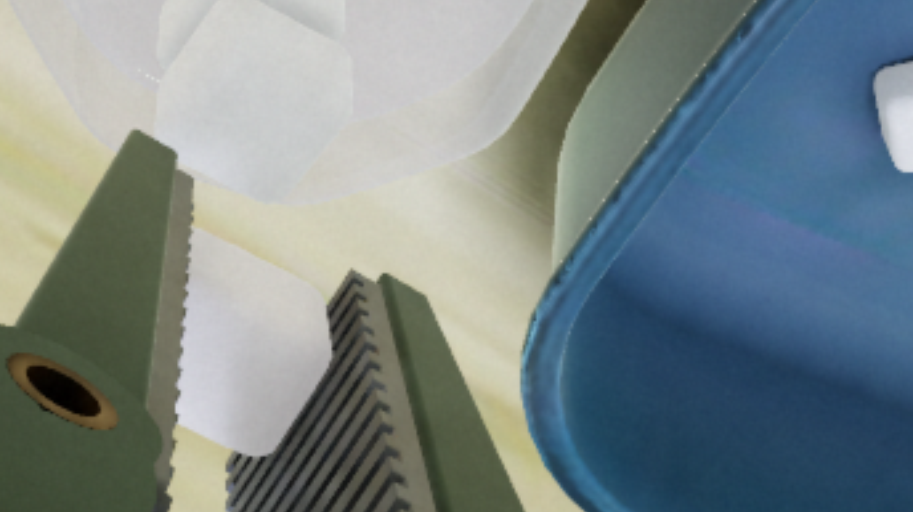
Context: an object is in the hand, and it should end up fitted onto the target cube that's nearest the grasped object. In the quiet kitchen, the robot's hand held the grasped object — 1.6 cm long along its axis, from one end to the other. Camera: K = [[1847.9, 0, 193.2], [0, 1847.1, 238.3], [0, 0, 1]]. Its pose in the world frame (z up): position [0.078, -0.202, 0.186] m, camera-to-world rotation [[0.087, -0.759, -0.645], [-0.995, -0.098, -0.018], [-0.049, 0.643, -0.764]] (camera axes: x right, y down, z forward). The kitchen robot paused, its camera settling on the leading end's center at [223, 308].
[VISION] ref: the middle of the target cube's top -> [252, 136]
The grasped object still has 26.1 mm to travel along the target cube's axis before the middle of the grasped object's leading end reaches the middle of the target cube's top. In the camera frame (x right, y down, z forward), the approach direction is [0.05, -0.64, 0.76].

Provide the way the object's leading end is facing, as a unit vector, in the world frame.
[-0.39, -0.02, -0.92]
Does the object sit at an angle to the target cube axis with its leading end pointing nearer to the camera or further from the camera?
further
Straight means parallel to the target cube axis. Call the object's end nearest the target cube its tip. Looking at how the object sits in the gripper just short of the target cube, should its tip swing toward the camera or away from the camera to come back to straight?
Its tip should swing 23° toward the camera.
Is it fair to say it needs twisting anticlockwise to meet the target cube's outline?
No
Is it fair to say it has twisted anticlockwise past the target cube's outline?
Yes
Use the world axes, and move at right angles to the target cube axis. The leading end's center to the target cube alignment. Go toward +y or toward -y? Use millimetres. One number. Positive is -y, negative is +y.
2
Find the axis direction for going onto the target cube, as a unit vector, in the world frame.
[0.00, 0.00, -1.00]
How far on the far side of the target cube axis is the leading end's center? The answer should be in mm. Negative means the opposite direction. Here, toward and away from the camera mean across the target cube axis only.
0
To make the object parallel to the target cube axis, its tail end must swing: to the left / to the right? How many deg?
left, 1°
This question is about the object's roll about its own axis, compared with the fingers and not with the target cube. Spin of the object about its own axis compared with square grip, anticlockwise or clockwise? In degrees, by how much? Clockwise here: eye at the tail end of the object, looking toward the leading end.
anticlockwise, 3°
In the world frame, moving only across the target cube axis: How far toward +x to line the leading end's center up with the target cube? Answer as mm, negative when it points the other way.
0
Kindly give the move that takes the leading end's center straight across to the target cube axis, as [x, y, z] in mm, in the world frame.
[-0.1, -2.0, 0.0]
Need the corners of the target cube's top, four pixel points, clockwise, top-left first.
[228, 50], [355, 118], [273, 216], [150, 154]
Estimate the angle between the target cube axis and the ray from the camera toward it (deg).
37°
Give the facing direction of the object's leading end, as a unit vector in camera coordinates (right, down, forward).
[0.03, -0.29, 0.96]
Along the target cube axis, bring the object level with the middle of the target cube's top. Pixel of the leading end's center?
[232, 133]
